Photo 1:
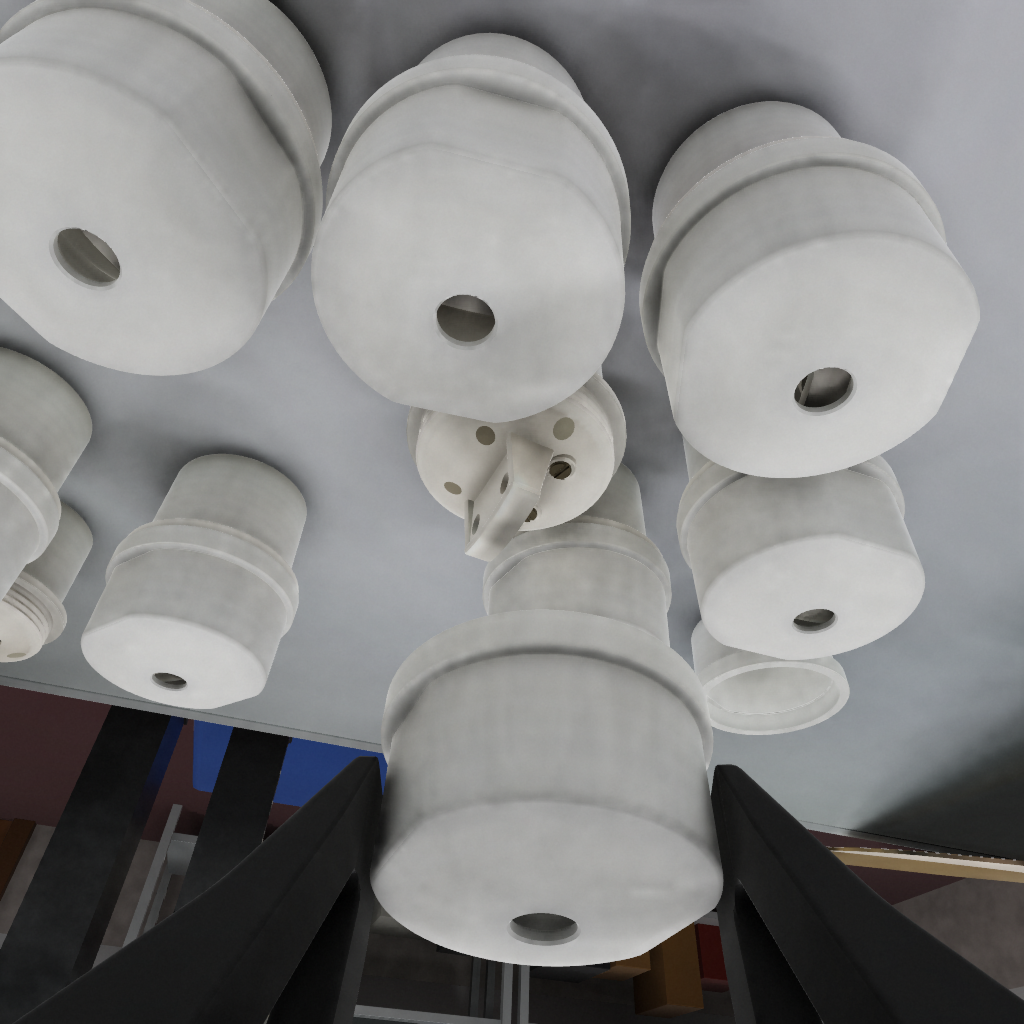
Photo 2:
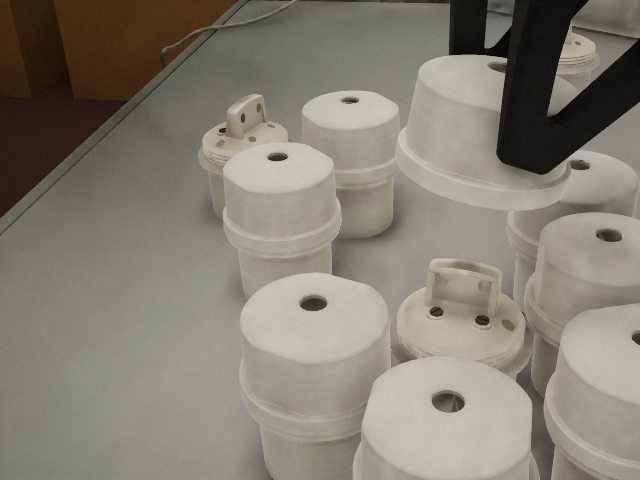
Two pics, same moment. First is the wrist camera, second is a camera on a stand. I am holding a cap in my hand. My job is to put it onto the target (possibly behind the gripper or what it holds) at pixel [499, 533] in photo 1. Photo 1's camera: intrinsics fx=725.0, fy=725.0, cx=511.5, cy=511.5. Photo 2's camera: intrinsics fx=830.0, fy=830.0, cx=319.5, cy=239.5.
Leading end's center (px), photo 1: (545, 720)
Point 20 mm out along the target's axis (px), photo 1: (493, 617)
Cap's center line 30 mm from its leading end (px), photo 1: (543, 919)
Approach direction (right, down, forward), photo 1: [0.04, -0.73, 0.68]
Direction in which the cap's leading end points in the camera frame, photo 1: [0.04, -0.61, 0.79]
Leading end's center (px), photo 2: (479, 169)
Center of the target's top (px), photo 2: (464, 264)
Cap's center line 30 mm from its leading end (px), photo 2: (503, 71)
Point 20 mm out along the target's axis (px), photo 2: (467, 211)
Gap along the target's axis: 39 mm
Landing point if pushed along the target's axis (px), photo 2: (472, 280)
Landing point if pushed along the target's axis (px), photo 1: (547, 533)

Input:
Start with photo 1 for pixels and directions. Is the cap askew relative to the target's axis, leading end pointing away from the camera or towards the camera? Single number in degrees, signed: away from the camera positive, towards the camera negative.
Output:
10

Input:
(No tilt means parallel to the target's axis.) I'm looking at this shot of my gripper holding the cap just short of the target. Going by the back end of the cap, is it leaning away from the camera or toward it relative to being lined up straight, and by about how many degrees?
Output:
Toward the camera, 10°

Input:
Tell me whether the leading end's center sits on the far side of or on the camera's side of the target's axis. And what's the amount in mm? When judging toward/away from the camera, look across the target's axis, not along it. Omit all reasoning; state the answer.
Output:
0 mm
